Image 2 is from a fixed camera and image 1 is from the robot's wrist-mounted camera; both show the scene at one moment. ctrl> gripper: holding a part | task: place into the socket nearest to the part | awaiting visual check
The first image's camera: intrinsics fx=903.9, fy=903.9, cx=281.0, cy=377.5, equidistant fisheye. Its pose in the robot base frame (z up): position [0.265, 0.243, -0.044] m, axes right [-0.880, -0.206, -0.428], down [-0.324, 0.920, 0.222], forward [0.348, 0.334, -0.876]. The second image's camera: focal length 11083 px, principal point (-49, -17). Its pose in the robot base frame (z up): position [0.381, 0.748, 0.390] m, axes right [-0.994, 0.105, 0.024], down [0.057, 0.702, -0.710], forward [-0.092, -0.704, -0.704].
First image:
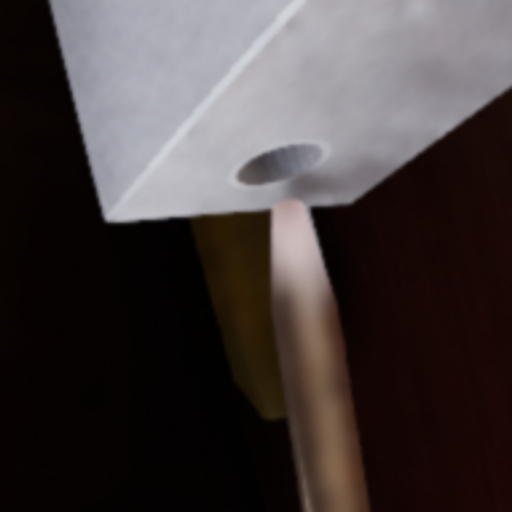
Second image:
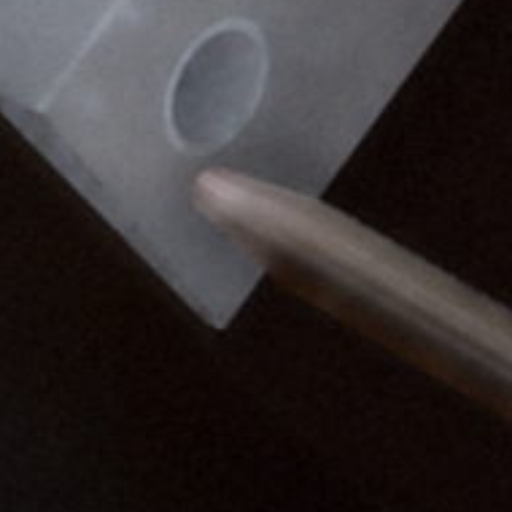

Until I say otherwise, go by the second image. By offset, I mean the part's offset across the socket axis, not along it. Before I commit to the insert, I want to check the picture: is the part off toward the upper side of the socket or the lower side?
It's off toward the lower side in the picture.
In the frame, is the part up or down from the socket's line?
It's down from the line in the frame.
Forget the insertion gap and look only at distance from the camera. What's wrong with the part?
Too far from the camera.
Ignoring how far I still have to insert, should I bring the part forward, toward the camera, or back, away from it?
I should bring it forward.
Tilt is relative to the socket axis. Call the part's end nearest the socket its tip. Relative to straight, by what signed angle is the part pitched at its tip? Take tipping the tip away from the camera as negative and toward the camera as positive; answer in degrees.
-8°
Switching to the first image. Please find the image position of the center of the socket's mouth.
(279, 165)
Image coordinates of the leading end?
(287, 205)
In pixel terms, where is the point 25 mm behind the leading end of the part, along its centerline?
(329, 467)
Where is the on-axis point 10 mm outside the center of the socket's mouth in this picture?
(313, 268)
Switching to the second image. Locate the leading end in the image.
(210, 188)
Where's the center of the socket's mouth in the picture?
(216, 87)
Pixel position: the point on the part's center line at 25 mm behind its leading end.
(451, 331)
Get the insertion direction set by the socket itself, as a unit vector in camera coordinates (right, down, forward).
[-0.69, -0.35, 0.63]
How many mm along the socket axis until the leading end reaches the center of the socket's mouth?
2 mm
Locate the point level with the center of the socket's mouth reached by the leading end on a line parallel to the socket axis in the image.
(191, 179)
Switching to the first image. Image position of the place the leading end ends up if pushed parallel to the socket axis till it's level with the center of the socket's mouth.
(282, 189)
